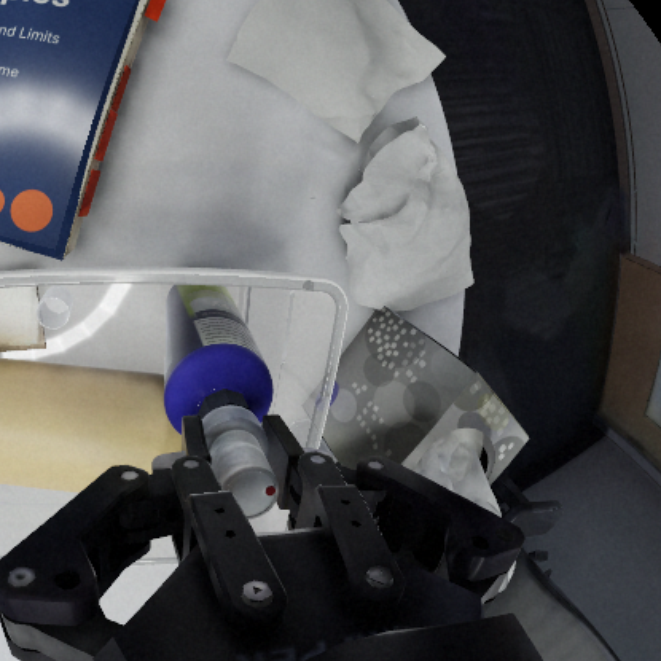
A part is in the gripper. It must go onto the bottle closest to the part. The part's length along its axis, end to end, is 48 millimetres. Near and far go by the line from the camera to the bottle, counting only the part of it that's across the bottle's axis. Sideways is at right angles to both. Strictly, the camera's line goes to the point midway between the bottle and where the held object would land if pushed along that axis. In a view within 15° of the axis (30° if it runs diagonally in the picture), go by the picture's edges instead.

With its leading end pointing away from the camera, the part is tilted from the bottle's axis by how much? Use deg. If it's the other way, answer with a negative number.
14
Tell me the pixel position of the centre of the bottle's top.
[229, 426]
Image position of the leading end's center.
[228, 437]
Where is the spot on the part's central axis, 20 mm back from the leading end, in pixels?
[238, 457]
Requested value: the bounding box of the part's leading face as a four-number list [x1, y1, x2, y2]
[194, 405, 262, 468]
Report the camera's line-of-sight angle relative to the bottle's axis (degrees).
36°
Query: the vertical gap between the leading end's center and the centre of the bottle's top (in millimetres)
4.7 mm
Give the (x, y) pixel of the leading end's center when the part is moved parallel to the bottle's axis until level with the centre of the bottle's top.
[226, 431]
